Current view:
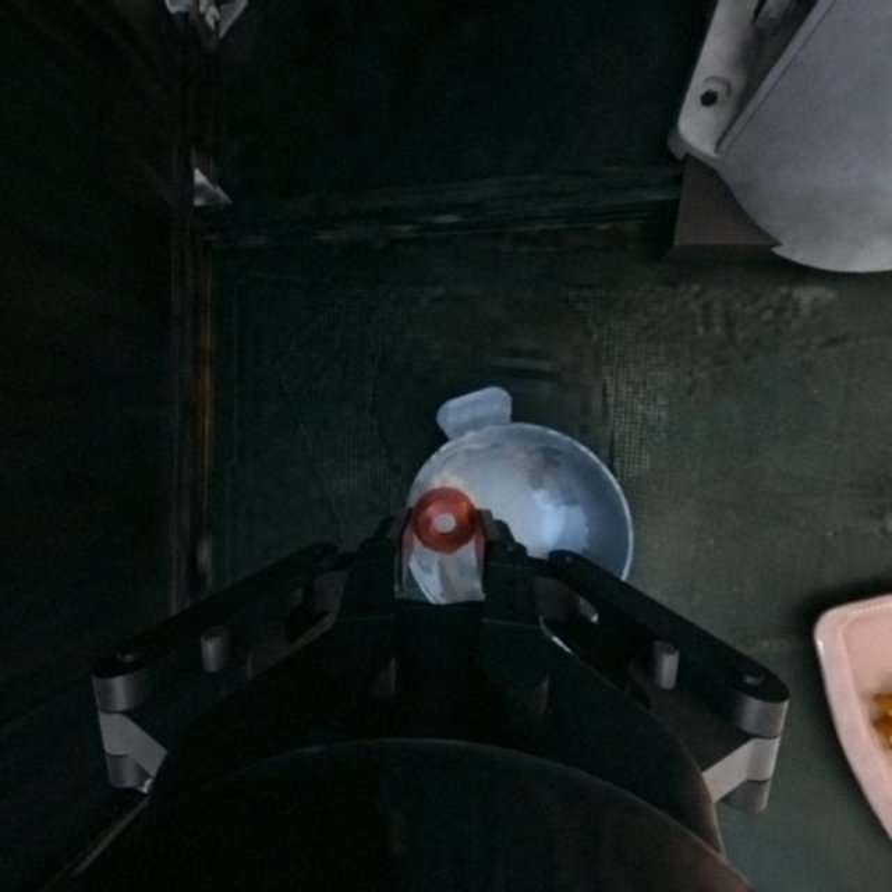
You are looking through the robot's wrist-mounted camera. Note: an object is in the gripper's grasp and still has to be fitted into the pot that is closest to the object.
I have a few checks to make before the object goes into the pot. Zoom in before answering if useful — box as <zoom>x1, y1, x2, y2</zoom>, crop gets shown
<zoom>270, 330, 790, 850</zoom>
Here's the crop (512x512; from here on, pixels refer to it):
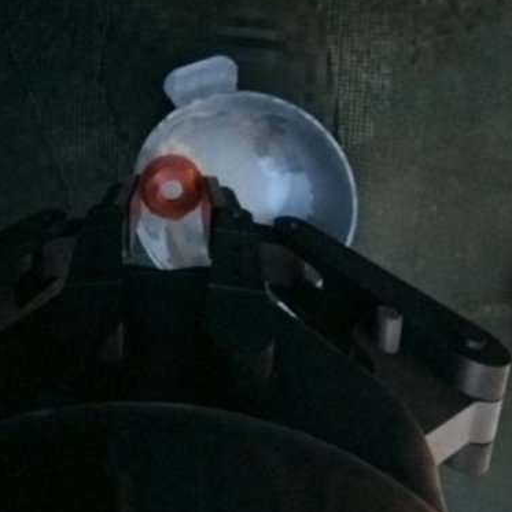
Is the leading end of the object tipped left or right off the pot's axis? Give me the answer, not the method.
Left
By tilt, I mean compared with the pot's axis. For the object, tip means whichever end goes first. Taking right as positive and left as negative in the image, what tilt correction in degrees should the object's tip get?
10°
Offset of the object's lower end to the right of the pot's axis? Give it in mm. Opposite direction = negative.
-33.6
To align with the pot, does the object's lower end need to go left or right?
Right
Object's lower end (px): (171, 186)
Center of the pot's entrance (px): (236, 202)
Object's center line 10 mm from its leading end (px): (171, 192)
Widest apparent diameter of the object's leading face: 65 px
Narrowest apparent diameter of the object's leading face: 64 px
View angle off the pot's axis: 18°
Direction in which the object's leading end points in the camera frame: [0.01, -0.03, 1.00]
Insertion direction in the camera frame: [0.19, -0.04, 0.98]
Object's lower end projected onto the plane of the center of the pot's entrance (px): (174, 182)
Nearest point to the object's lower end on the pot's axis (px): (236, 207)
